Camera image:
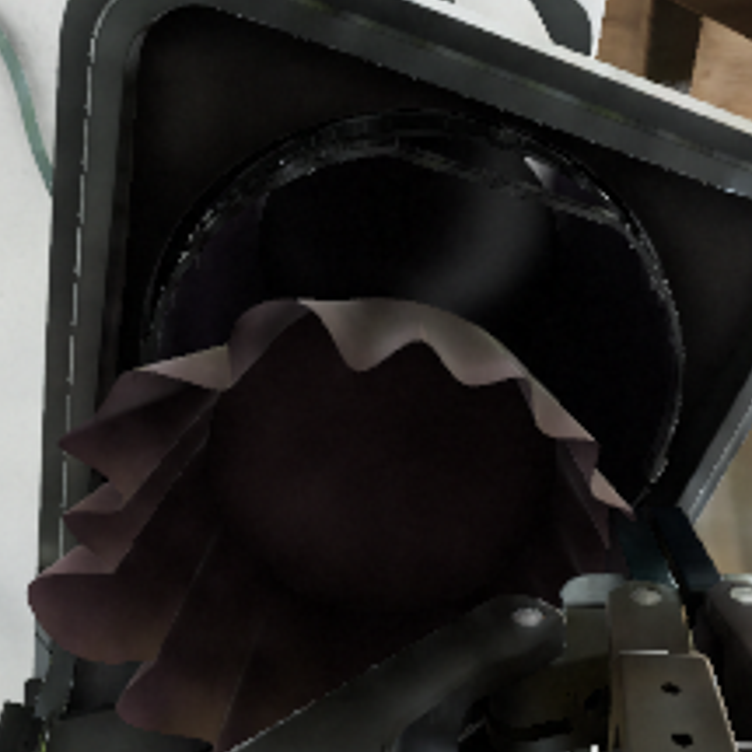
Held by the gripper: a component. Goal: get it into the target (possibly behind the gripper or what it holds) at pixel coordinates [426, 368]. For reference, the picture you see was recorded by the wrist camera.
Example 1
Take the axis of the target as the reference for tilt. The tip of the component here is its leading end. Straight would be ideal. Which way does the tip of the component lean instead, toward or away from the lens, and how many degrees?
Away from the lens, 13°
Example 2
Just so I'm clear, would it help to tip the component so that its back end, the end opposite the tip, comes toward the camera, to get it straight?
No
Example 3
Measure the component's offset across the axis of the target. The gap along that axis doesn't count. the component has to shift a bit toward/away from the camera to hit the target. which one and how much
toward, 17.0 mm
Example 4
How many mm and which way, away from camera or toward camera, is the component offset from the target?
17.0 mm away from the camera.
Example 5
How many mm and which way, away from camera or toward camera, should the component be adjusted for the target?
17.0 mm toward the camera.
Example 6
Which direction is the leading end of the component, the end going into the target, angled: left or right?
right
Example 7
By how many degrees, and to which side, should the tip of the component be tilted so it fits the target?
2° to the left
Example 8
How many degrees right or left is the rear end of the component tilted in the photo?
2° left.
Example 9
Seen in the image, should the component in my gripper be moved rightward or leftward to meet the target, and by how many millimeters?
Rightward, 12.1 mm
